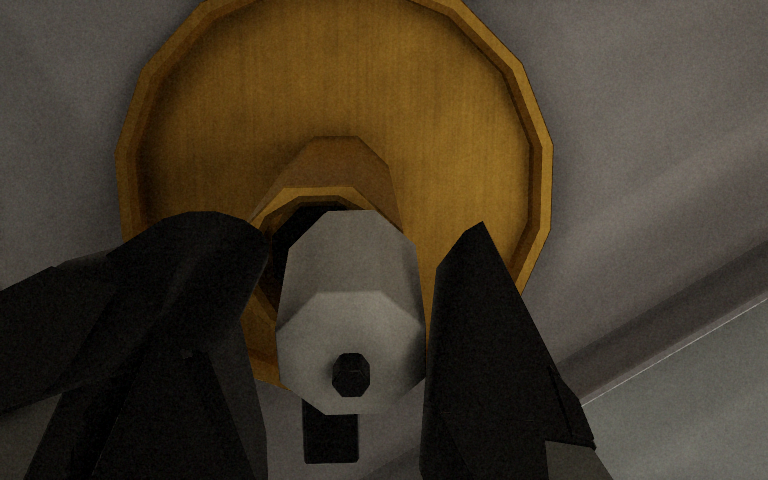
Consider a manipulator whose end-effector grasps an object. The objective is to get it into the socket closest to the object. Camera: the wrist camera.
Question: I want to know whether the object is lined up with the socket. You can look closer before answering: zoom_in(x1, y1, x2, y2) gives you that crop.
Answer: zoom_in(190, 140, 530, 480)
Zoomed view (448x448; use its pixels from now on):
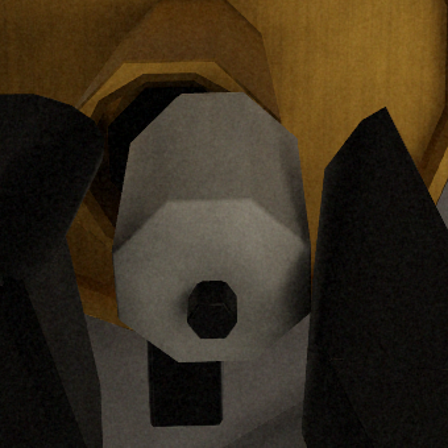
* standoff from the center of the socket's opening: 5.3 mm
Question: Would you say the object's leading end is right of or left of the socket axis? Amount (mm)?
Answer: right, 4.6 mm
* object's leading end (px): (215, 155)
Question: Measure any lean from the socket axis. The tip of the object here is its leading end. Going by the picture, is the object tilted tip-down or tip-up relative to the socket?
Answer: tip-up
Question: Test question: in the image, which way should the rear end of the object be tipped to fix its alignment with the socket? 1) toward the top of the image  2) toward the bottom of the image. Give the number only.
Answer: 1
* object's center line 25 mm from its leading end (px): (212, 306)
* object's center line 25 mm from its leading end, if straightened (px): (211, 236)
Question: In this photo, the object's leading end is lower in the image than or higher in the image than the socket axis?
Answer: higher
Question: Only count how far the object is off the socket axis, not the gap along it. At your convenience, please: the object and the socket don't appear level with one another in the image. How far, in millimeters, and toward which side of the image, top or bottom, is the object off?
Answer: Toward the top, 2.6 mm
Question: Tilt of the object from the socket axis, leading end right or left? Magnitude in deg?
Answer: 0 degrees
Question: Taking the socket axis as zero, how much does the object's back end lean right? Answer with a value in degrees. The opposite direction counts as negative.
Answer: 0
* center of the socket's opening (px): (172, 167)
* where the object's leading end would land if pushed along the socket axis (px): (216, 143)
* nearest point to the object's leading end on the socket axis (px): (169, 180)
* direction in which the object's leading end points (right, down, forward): [-0.02, -0.46, 0.89]
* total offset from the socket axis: 5.3 mm
